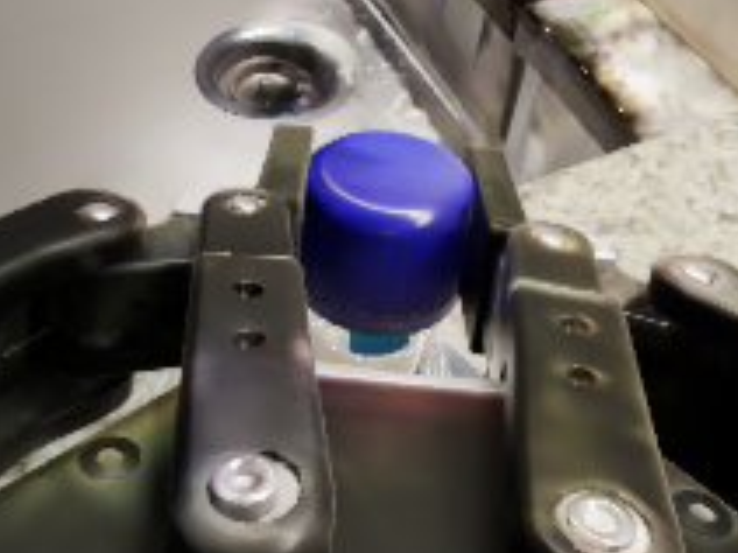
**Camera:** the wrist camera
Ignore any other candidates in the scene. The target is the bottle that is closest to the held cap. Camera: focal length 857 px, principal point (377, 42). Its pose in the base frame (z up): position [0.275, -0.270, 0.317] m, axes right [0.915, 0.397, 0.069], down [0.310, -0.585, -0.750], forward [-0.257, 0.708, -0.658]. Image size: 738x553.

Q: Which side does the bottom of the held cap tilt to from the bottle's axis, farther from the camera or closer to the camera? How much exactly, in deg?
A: 16° closer
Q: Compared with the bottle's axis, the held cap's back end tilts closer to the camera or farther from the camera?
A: farther
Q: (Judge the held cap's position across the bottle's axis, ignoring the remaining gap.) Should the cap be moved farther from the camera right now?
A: No
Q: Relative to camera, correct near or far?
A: Near
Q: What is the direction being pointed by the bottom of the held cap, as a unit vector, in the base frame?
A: [0.09, -0.26, -0.96]
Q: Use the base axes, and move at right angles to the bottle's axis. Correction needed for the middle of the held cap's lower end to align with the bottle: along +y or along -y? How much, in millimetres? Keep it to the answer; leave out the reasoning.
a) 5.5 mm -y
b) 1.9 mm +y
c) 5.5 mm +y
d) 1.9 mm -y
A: d
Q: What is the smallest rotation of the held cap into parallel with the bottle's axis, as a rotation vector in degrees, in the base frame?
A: [15, 5, 0]
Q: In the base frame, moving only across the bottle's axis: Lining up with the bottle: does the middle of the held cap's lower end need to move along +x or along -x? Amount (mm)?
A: 0.1 mm -x
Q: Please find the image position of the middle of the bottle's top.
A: (371, 301)
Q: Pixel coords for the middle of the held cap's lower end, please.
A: (377, 275)
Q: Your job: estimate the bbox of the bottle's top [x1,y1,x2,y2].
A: [302, 244, 439, 366]
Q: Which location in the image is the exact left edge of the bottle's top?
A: (303, 293)
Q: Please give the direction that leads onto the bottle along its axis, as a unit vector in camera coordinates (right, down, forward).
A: [-0.07, 0.75, 0.66]
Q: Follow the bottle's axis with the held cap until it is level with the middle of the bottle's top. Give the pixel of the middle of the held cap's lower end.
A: (375, 293)
